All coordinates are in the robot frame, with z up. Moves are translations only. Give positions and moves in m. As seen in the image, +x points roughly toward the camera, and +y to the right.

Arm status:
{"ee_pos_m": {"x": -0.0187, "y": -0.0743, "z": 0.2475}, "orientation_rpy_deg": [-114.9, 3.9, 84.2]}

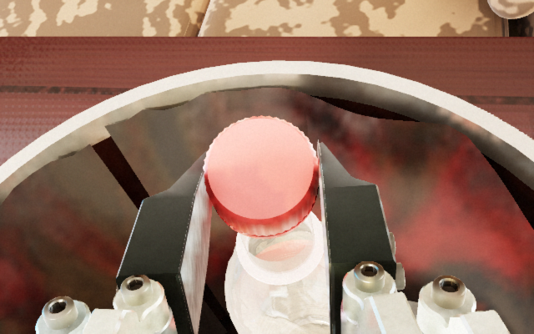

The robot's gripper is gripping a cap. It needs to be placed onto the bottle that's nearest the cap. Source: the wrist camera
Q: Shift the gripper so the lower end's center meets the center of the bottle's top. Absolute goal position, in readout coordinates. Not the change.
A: {"x": -0.0225, "y": -0.0749, "z": 0.2027}

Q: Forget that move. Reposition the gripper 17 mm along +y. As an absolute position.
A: {"x": -0.0187, "y": -0.0573, "z": 0.2475}
